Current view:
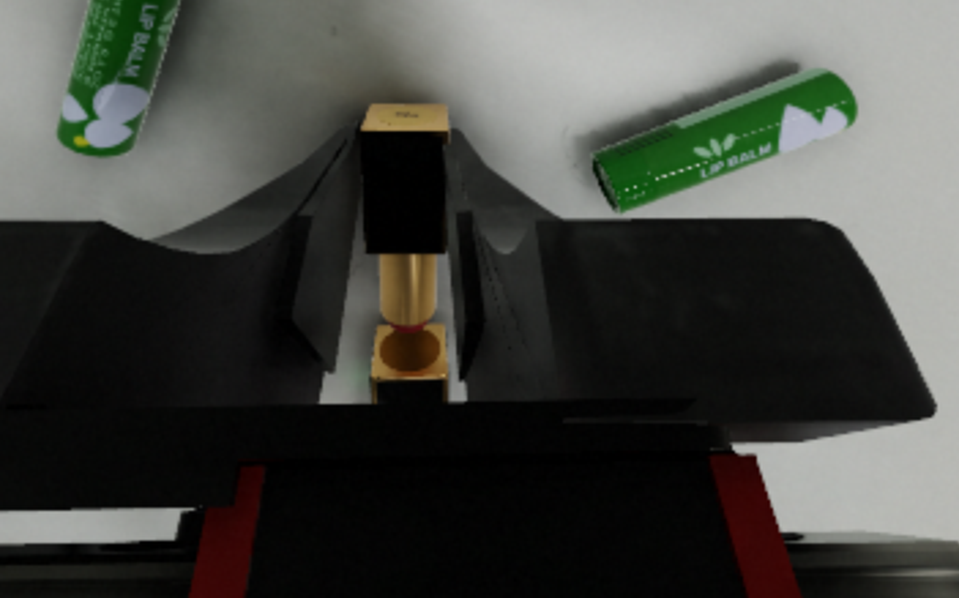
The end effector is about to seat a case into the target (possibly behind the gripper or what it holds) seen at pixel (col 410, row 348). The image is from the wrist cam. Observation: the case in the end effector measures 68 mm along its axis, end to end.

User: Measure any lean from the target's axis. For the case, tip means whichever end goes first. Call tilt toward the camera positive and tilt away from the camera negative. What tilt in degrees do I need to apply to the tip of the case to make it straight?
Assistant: +2°
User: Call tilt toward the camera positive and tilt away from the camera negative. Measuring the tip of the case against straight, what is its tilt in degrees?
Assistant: -2°
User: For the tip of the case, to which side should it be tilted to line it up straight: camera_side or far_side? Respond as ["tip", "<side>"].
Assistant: ["tip", "camera_side"]
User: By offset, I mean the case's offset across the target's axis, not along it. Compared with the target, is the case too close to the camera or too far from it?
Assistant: Too far
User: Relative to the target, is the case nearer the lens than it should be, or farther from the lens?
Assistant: Farther
